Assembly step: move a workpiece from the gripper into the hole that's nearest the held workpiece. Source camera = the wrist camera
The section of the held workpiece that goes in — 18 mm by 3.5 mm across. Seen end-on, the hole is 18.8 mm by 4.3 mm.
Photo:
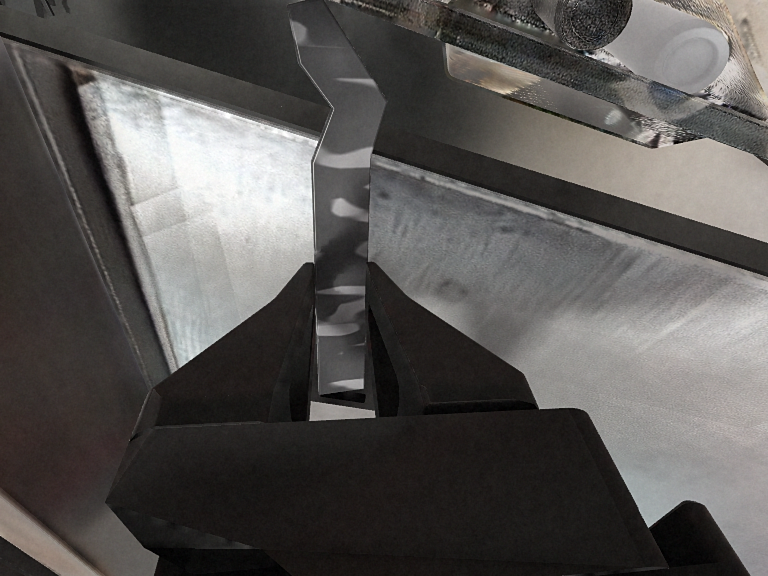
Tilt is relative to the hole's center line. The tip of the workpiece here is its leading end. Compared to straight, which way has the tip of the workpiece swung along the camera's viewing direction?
Toward the camera
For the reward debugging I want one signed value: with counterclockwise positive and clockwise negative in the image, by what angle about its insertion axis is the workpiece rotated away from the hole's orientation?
19°
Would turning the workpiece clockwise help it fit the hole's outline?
Yes.
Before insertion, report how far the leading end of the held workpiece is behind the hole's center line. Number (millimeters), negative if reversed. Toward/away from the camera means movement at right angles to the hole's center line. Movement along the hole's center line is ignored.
2
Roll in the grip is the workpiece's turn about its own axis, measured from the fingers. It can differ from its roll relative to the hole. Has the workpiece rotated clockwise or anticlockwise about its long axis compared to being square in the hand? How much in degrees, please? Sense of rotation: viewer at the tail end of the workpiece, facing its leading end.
Anticlockwise, 7°
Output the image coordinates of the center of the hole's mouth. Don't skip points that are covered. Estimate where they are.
(342, 395)
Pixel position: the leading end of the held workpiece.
(341, 389)
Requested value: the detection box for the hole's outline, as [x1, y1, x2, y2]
[317, 387, 366, 403]
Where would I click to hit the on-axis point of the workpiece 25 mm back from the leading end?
(341, 340)
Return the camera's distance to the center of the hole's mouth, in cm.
17.0 cm
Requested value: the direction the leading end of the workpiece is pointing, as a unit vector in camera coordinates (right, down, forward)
[-0.05, 0.85, 0.53]
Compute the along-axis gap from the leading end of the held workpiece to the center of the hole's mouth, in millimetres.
2 mm
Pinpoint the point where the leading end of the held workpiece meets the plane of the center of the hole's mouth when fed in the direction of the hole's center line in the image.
(341, 391)
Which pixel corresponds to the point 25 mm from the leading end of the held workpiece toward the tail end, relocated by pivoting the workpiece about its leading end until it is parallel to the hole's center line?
(342, 349)
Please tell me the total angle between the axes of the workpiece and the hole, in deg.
11°
